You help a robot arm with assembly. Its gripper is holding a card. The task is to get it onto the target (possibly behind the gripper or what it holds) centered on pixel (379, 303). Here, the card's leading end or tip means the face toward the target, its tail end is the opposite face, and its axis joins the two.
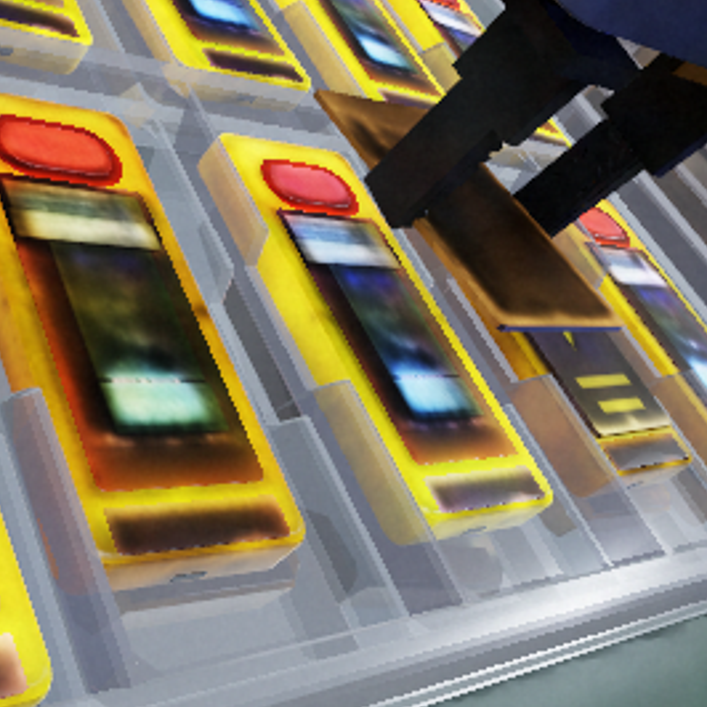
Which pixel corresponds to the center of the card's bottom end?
(460, 207)
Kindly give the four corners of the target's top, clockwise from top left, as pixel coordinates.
(217, 128), (344, 150), (562, 500), (430, 522)
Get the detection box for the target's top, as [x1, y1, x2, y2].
[217, 128, 562, 522]
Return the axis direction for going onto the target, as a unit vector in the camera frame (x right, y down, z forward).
[-0.52, 0.66, 0.55]
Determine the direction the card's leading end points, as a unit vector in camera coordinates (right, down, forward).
[-0.46, 0.73, 0.50]
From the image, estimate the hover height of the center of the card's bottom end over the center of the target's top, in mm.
38 mm
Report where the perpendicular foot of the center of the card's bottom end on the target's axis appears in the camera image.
(469, 220)
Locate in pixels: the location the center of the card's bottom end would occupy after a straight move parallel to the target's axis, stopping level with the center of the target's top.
(372, 291)
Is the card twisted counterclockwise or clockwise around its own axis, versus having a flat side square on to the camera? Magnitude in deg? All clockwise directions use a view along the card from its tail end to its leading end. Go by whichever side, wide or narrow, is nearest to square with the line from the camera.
Clockwise, 30 deg
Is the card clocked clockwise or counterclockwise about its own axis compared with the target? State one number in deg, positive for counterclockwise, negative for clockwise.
-1
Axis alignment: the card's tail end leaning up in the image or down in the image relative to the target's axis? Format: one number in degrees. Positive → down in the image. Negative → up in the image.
-6
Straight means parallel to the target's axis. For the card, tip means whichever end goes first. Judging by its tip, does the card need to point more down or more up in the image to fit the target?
up
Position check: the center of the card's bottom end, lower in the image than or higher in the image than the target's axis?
Higher
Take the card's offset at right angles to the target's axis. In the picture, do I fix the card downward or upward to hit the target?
Fix it downward in the picture.
